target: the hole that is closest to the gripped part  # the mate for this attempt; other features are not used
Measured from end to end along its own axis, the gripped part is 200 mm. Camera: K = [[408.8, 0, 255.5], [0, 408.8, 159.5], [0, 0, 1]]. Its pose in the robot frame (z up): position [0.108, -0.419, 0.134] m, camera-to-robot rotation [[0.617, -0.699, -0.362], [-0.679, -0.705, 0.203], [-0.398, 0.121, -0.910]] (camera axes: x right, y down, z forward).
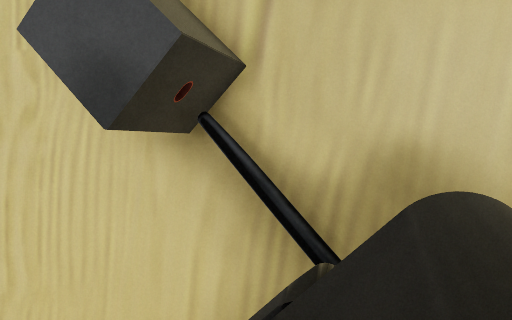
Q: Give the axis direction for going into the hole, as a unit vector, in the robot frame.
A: [0.00, 1.00, 0.00]
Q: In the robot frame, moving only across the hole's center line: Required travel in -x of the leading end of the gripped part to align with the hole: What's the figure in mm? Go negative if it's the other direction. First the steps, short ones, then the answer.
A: Move right ≈ 0.9 mm, along [0.92, 0.00, -0.39]
Move away from the camera ≈ -7.8 mm, along [-0.39, 0.00, -0.92]
x: 0.9 × 0.92 + -7.8 × -0.39 = 3.9 mm
So: -3.9
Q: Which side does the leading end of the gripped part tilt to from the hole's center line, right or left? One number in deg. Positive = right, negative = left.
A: 3
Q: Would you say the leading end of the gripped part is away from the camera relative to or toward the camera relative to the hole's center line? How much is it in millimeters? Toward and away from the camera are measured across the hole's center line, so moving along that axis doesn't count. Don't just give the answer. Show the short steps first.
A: Leading end at (200, 113), hole at (183, 91)
Gap along the axis ≈ 5.7 mm
Pushed straight in, it lands at (188, 101)
Its miss has a component of 10.7 px away from the camera
Scale that way ≈ 1.37 px/mm
Offset = 10.7 / 1.37 = 7.8 mm
So: Away, 7.8 mm
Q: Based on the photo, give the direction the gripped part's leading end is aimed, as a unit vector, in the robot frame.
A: [0.05, 1.00, -0.04]
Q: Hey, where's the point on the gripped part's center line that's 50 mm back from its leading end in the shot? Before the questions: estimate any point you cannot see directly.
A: (303, 236)
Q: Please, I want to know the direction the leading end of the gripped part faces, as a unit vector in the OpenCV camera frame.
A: [-0.63, -0.74, 0.22]
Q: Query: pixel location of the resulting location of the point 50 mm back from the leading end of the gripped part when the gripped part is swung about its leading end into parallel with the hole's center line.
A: (310, 229)
